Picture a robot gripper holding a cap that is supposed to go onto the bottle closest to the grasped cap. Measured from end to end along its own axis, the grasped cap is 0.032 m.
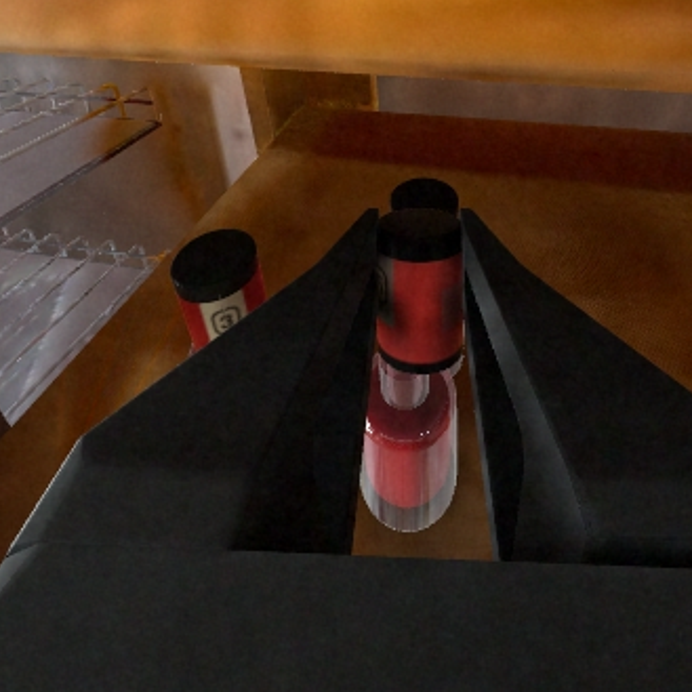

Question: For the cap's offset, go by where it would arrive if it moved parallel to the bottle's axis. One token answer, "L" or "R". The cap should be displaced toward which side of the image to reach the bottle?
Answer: L
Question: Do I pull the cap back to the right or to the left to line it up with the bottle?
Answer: left
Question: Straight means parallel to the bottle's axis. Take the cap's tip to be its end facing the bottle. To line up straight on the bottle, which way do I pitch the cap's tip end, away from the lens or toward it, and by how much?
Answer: Away from the lens, 21°
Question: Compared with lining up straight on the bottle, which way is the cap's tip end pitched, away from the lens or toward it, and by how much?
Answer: Toward the lens, 21°
